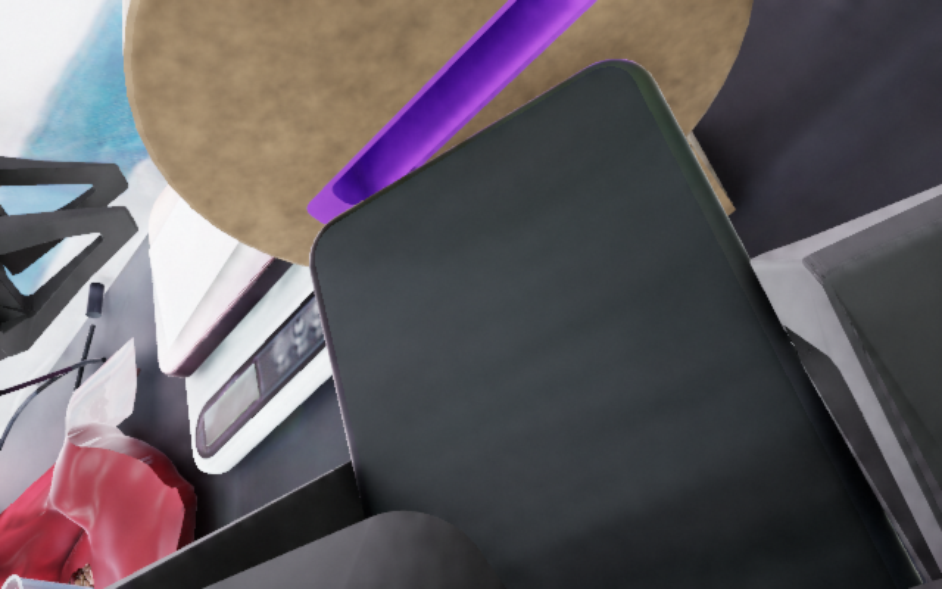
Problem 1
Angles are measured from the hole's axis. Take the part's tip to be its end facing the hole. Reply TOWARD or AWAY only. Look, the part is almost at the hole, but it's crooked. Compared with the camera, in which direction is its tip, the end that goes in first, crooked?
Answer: TOWARD

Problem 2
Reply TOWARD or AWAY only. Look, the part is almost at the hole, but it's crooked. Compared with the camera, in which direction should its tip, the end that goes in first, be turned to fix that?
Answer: AWAY

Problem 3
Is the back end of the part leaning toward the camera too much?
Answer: No

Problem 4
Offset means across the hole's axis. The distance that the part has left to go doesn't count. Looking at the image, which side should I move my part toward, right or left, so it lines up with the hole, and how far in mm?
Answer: Right, 3.6 mm

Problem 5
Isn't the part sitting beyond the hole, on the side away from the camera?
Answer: No

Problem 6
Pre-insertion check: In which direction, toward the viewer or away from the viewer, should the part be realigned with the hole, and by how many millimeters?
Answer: Away from the viewer, 3.1 mm

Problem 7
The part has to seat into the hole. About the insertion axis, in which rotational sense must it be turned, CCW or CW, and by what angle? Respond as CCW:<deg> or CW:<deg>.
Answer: CCW:15

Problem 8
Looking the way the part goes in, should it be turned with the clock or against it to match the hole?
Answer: Against it
